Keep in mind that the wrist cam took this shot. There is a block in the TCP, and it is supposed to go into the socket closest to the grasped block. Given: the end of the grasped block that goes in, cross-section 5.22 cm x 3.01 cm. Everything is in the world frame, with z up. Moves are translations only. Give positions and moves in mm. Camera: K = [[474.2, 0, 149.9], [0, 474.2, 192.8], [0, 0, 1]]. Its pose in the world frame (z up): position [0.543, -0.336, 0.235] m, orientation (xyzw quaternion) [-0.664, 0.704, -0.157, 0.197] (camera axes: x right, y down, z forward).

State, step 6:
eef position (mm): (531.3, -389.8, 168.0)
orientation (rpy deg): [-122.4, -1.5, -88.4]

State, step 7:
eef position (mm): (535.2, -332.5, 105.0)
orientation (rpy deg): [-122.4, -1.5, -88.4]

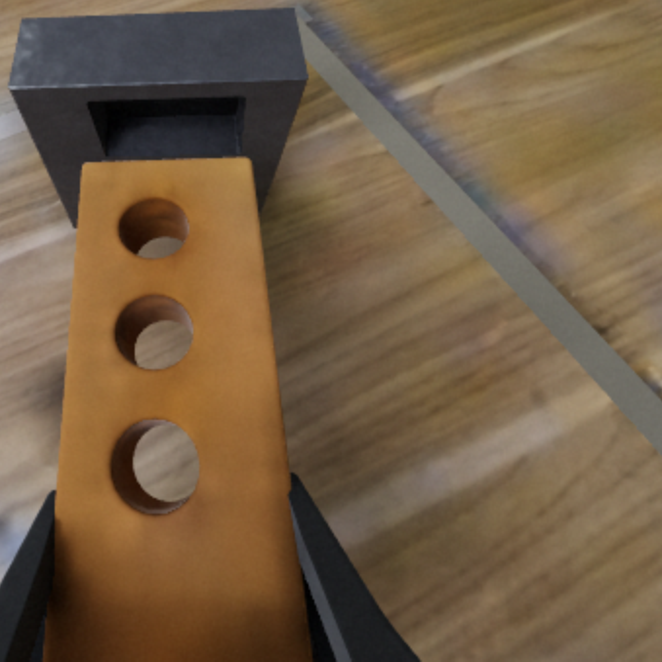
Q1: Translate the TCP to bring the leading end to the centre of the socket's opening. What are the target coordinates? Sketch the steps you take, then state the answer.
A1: Now at (535.2, -332.5, 105.0)
Move by (31.3, -1.0, -13.5)
x: 535.2 + 31.3 = 566.5
y: -332.5 - 1.0 = -333.5
z: 105.0 - 13.5 = 91.5
Answer: (566.5, -333.5, 91.5)
